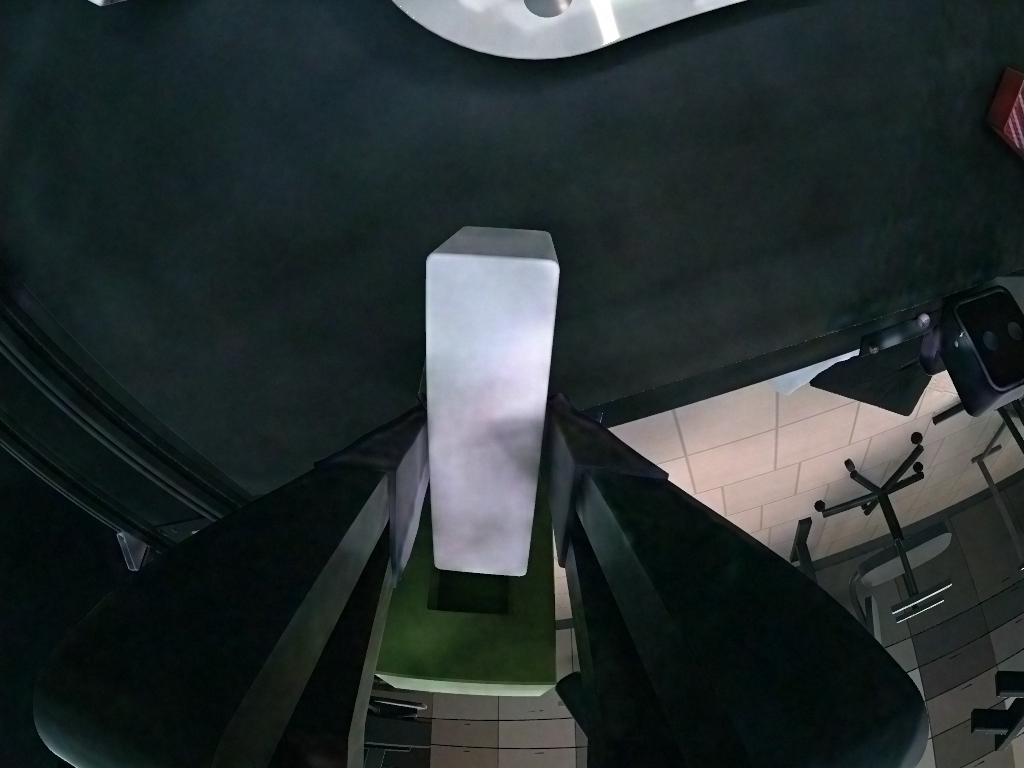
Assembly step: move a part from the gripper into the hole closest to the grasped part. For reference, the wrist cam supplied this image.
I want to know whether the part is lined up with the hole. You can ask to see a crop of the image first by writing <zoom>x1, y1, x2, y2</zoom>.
<zoom>230, 100, 770, 640</zoom>
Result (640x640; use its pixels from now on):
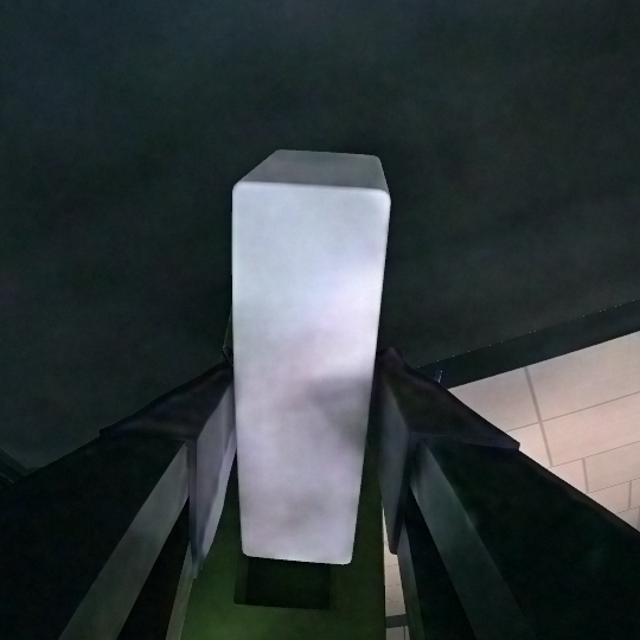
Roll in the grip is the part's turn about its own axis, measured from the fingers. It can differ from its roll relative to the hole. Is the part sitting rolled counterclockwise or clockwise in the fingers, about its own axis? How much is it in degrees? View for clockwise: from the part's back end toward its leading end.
Clockwise, 4°
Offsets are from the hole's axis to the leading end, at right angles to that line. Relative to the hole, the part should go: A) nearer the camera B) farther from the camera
A
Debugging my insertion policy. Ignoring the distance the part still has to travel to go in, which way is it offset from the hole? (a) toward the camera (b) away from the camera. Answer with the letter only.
b
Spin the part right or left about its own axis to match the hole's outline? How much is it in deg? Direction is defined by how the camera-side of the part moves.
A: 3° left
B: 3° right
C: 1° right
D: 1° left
B
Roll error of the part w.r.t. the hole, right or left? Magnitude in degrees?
Left, 3°
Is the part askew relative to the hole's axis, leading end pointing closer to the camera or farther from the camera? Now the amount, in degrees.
Closer, 21°
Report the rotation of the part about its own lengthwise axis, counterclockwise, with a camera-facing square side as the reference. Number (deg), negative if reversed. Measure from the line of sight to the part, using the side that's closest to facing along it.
-3
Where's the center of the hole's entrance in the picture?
(289,527)
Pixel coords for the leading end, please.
(304,498)
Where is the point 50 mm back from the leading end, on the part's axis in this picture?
(314,273)
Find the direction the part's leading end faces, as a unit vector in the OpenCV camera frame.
[-0.06, 0.90, 0.43]
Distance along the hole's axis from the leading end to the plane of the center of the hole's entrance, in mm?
8.4 mm
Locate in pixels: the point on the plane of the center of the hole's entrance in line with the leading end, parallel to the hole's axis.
(303,514)
